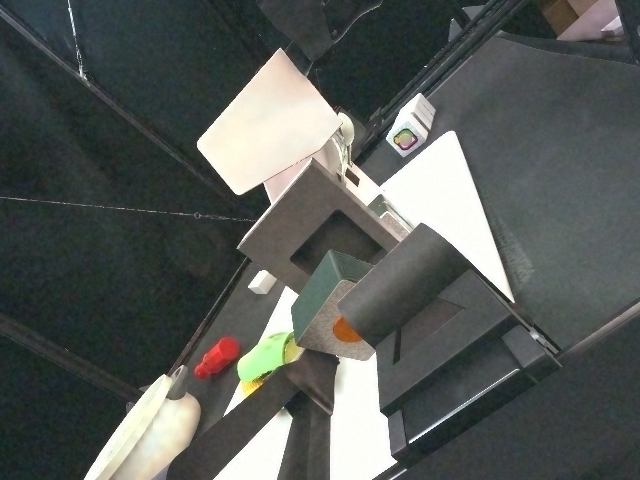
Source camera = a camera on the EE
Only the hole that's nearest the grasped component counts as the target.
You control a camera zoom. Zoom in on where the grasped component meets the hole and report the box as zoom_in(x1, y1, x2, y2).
zoom_in(200, 160, 390, 350)
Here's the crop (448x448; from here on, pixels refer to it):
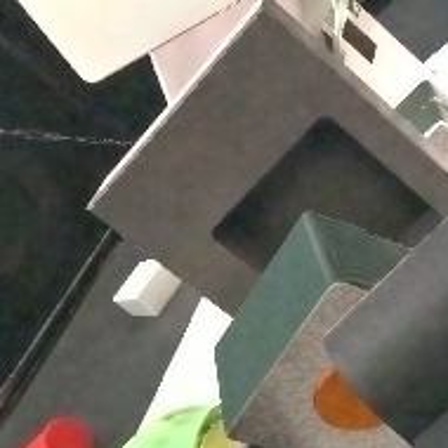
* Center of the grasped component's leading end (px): [335, 306]
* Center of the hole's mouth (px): [328, 228]
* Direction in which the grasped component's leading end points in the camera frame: [-0.19, -0.52, 0.83]
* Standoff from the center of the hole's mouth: 24 mm
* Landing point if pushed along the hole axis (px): [330, 248]
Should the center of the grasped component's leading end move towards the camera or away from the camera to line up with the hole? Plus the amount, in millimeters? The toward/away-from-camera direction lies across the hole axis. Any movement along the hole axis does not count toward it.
Towards, 5 mm
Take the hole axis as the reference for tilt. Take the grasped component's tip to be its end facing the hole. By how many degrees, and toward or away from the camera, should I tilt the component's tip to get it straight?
11 degrees, away from the camera.
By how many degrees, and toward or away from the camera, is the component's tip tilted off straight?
11 degrees, toward the camera.
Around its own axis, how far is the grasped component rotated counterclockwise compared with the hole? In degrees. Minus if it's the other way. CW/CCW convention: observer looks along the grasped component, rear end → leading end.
+12
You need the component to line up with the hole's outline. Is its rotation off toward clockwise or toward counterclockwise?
It's off toward counterclockwise.
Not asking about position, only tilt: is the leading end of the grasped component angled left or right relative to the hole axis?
Left
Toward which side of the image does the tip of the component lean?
Left
